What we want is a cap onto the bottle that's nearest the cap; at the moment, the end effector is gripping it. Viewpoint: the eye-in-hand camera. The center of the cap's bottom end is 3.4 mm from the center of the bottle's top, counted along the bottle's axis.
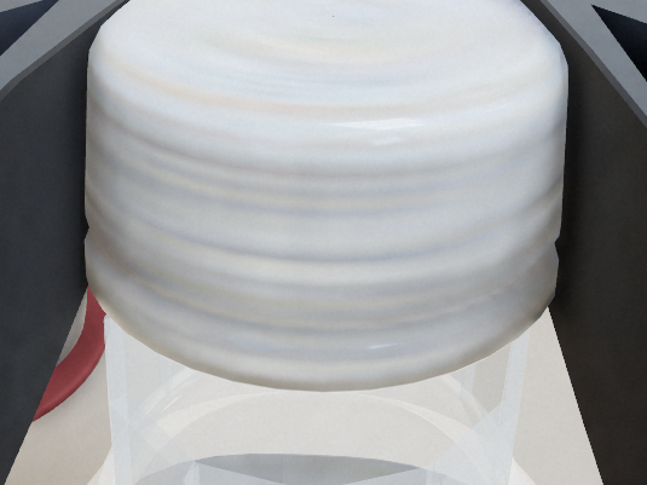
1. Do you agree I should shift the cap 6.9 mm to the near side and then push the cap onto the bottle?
No. Swing the cap's top 6 degrees to the near side, pivoting on its lower end. Then make that move, and guide it straight on.
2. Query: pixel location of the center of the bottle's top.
[318, 323]
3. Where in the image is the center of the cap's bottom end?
[326, 238]
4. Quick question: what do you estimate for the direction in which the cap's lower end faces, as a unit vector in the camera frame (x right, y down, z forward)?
[-0.05, 0.95, 0.32]
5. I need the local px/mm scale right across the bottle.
12.0
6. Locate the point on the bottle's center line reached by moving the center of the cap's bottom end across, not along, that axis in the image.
[319, 290]
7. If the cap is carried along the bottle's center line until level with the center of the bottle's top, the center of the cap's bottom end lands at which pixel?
[325, 269]
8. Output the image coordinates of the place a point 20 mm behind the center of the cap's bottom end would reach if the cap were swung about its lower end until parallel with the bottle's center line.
[333, 34]
